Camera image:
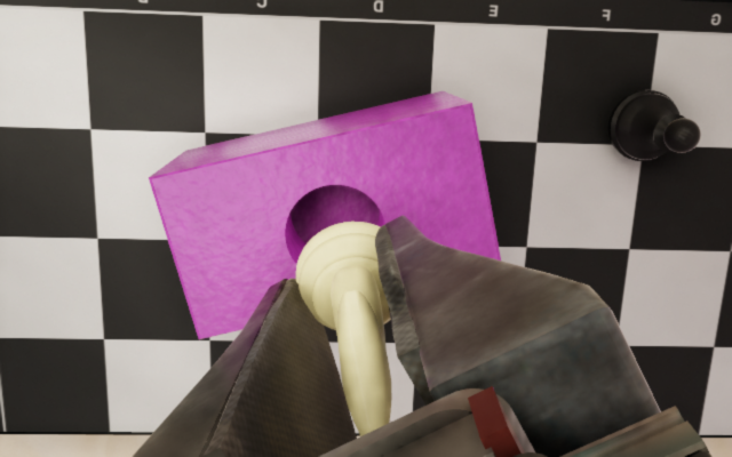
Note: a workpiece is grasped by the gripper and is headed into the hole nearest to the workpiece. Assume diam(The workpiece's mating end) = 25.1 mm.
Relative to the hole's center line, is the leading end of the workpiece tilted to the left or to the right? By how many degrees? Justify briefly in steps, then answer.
Leading end at (353, 272)
30 mm back along its center line: (361, 349)
If it were straight, that would be at (358, 324)
The difference has a component of 2.0 px to the right
At about 5.53 px/mm, that's 2.0 / 5.53 = 0.4 mm
Its rear end leans asin(0.4 / 30) = 1° that way, so its leading end points to the left
Final answer: Left, 1 degree

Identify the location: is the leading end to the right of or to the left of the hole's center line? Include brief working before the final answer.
Leading end at (353, 272), hole at (335, 234)
Gap along the axis ≈ 29.9 mm
Pushed straight in, it lands at (349, 236)
Its miss has a component of 13.7 px to the right
Scale that way ≈ 3.82 px/mm
Offset = 13.7 / 3.82 = 3.6 mm
Final answer: Right

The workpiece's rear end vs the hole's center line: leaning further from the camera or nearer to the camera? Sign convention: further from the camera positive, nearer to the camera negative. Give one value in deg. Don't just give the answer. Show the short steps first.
If it were straight, the workpiece would be seen about 18° from end-on
It's seen about 28° from end-on
Its rear end leans 28 - 18 = 10° further from the camera, so its leading end points nearer to the camera
Final answer: 10

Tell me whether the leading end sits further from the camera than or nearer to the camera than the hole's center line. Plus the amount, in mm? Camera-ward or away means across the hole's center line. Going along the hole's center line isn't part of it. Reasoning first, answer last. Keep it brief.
Leading end at (353, 272), hole at (335, 234)
Gap along the axis ≈ 29.9 mm
Pushed straight in, it lands at (349, 236)
Its miss has a component of 3.0 px further from the camera
Scale that way ≈ 3.68 px/mm
Offset = 3.0 / 3.68 = 0.8 mm
Final answer: Further, 0.8 mm
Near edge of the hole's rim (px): (332, 184)
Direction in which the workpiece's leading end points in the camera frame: [-0.07, -0.42, 0.91]
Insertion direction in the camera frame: [-0.05, -0.25, 0.97]
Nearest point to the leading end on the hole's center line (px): (336, 269)
